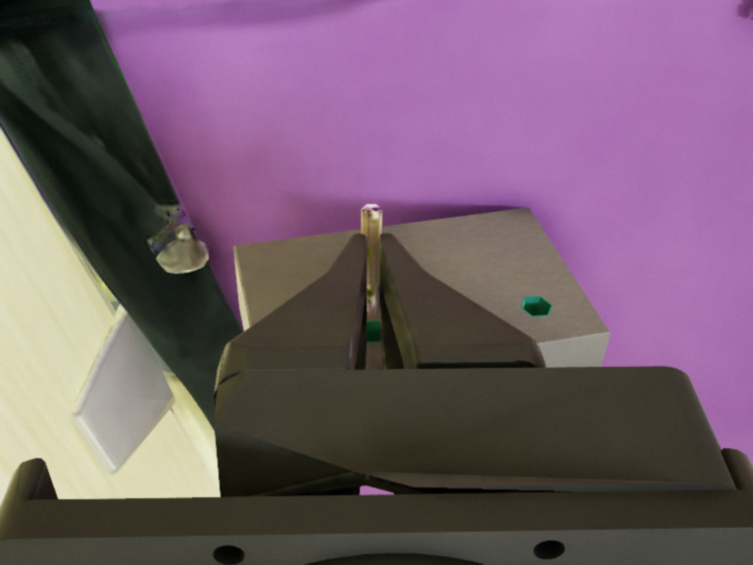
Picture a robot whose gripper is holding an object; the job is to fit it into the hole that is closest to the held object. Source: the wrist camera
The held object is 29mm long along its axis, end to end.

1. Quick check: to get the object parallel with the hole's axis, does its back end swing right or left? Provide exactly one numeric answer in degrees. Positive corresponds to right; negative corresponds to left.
+1.4
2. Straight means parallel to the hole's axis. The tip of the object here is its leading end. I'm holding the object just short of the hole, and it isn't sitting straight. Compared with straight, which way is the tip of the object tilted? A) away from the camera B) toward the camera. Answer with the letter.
B
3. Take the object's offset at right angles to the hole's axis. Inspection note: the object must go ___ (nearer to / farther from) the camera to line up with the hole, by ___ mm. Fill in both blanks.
Farther from, 2.1 mm
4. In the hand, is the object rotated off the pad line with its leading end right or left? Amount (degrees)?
0.0 degrees
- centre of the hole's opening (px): (373, 331)
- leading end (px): (371, 314)
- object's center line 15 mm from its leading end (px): (371, 261)
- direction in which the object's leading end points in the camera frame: [-0.01, 0.84, 0.55]
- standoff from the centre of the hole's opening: 7.8 mm
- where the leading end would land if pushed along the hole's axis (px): (370, 337)
